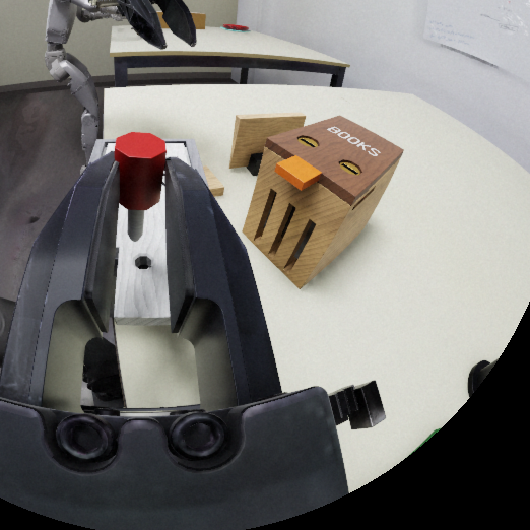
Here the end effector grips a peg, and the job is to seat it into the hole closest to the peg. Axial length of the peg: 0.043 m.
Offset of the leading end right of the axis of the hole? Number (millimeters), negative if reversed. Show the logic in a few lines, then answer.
Leading end at (134, 239), hole at (143, 261)
Gap along the axis ≈ 15.7 mm
Pushed straight in, it lands at (136, 261)
Its miss has a component of 6.3 px left
Scale that way ≈ 2.31 px/mm
Offset = 6.3 / 2.31 = 2.7 mm
So: -2.7
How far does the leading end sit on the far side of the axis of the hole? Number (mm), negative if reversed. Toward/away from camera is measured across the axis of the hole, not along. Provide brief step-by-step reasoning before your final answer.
Leading end at (134, 239), hole at (143, 261)
Gap along the axis ≈ 15.7 mm
Pushed straight in, it lands at (136, 261)
Its miss has a component of 0.2 px toward the camera
Scale that way ≈ 1.84 px/mm
Offset = 0.2 / 1.84 = 0.1 mm
So: -0.1
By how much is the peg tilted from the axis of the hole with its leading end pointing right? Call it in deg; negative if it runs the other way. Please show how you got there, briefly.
Leading end at (134, 239)
30 mm back along its center line: (138, 178)
If it were straight, that would be at (130, 178)
The difference has a component of 8.0 px right
At about 3.11 px/mm, that's 8.0 / 3.11 = 2.6 mm
Its top leans asin(2.6 / 30) = 5° that way, so its leading end points left
So: -5
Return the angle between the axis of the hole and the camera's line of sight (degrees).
35°
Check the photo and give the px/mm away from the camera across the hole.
1.8
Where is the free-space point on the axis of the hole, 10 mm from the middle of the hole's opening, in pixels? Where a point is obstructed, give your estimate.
(142, 247)
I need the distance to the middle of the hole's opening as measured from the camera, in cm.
12.0 cm
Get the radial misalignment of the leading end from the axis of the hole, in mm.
2.7 mm
